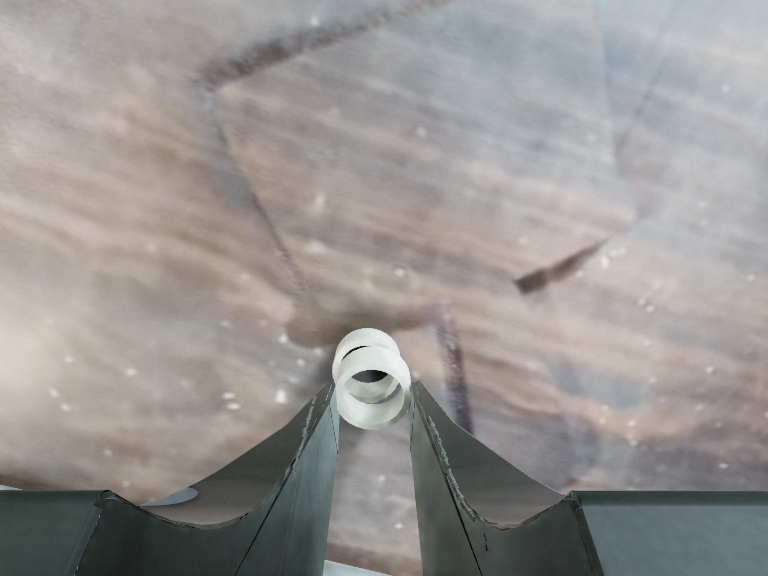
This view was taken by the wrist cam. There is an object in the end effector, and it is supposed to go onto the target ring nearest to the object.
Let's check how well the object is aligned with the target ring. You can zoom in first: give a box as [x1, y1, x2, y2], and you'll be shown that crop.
[310, 310, 470, 470]
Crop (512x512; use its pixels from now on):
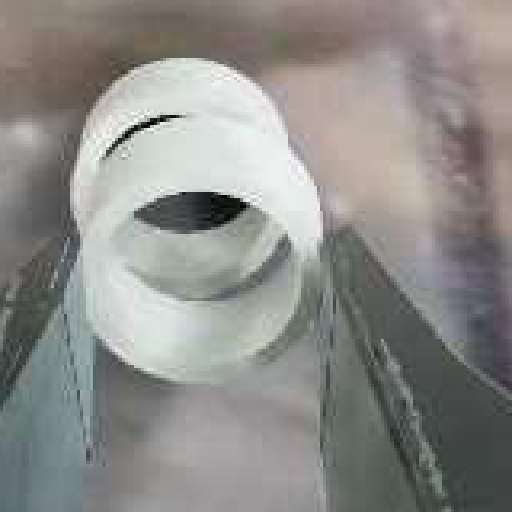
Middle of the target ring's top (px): (180, 198)
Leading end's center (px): (202, 220)
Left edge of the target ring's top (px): (69, 189)
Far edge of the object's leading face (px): (193, 320)
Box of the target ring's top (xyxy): [70, 93, 290, 298]
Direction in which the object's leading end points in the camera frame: [0.01, -0.36, 0.93]
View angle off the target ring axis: 24°
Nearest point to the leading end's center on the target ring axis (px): (176, 242)
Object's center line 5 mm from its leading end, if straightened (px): (201, 244)
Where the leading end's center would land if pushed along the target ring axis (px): (205, 177)

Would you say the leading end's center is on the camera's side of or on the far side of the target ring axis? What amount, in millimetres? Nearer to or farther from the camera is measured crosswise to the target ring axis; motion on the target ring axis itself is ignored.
Camera's side, 2 mm

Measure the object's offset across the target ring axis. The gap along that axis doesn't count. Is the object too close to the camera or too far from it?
Too close

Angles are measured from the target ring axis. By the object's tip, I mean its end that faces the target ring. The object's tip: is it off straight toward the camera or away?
Toward, by 6°.
